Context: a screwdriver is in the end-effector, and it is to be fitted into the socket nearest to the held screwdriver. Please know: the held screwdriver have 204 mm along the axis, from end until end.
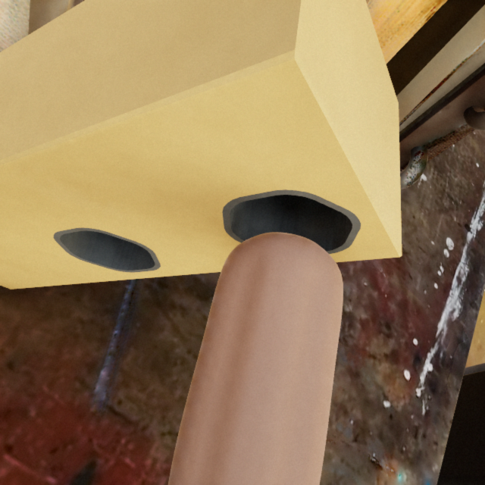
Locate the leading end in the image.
(287, 247)
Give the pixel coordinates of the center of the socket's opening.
(288, 228)
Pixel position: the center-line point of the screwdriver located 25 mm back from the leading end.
(270, 343)
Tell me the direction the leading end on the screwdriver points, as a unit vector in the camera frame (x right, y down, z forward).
[0.21, -0.90, 0.38]
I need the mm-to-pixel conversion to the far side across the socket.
1.7
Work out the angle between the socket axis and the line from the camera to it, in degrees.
62.3 deg
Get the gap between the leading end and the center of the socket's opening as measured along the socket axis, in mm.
5.6 mm
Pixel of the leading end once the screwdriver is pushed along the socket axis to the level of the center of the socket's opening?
(289, 228)
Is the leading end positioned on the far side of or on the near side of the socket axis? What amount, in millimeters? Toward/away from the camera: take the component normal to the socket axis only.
Far side, 0.1 mm
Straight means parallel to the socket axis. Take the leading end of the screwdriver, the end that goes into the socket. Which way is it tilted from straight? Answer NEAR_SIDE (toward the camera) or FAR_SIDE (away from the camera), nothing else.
NEAR_SIDE
